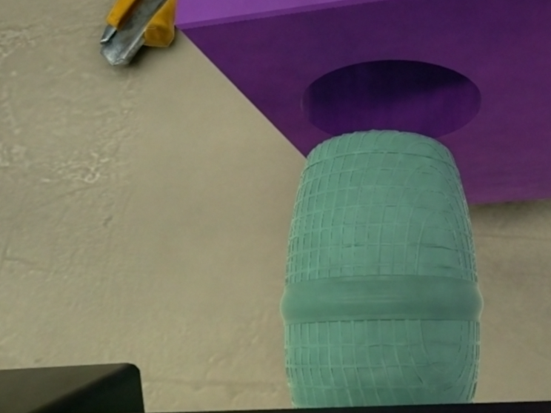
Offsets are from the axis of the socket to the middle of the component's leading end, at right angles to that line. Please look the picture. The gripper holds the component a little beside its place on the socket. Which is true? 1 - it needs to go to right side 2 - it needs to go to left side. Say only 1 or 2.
1

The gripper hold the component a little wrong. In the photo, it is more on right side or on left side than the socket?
Left side

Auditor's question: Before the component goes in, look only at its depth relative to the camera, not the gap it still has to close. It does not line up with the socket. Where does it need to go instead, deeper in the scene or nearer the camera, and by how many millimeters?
Deeper in the scene, 6.3 mm

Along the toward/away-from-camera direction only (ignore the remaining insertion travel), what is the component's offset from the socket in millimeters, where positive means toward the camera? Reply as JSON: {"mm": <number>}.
{"mm": 6.3}
